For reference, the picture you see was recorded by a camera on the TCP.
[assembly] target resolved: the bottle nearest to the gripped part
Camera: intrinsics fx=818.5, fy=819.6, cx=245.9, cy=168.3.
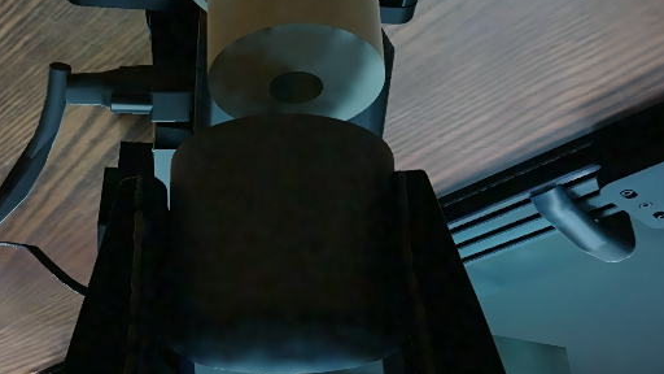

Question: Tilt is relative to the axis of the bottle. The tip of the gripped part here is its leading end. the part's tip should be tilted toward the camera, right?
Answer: no
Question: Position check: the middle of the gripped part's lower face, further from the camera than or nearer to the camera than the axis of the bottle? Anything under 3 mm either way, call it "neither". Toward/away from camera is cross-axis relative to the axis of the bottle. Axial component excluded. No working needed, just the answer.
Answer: Further
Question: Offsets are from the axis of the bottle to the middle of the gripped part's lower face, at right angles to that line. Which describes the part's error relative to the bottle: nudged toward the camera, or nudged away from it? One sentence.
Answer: It's nudged away from the camera.
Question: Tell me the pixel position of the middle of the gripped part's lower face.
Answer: (281, 169)
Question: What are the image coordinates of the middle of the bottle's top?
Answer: (296, 87)
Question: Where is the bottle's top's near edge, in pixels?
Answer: (294, 28)
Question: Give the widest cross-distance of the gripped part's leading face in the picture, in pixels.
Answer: 224
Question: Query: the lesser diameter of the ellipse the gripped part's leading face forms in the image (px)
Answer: 99
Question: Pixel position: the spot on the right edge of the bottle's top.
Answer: (386, 83)
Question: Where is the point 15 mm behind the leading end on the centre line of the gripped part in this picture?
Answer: (284, 267)
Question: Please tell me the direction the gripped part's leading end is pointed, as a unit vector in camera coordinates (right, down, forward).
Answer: [0.00, -0.90, 0.44]
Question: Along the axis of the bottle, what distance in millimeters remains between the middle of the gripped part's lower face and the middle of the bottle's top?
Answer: 11.2 mm
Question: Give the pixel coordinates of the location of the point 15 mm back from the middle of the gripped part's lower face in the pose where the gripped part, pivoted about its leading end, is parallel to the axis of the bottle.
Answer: (284, 264)
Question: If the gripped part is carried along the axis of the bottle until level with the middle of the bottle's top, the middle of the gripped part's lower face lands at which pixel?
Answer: (279, 105)
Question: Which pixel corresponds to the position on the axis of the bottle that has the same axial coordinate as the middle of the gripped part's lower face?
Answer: (299, 152)
